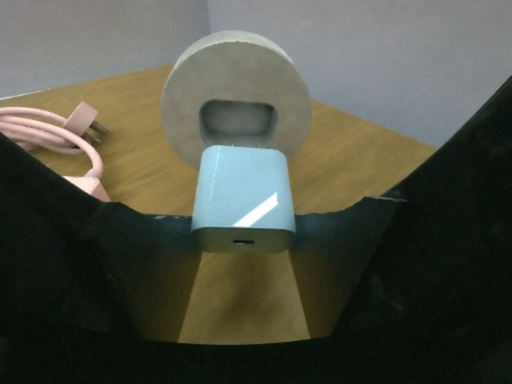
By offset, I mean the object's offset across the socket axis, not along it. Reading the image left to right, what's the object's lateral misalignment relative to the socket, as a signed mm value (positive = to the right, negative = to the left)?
+2.2 mm
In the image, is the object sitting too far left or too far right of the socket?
Right
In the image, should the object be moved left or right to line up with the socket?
Left
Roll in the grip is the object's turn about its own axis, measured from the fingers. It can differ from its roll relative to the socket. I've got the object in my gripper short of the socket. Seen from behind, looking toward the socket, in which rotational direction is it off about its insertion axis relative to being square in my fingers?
Clockwise
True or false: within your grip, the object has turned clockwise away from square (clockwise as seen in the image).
True
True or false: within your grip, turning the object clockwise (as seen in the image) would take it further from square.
True
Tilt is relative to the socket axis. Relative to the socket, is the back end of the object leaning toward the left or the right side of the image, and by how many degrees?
Toward the left side, 4 degrees
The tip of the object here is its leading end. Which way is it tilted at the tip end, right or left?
right
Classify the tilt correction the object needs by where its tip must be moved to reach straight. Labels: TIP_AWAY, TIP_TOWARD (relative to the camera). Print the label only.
TIP_AWAY
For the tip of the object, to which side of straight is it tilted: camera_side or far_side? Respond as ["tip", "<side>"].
["tip", "camera_side"]
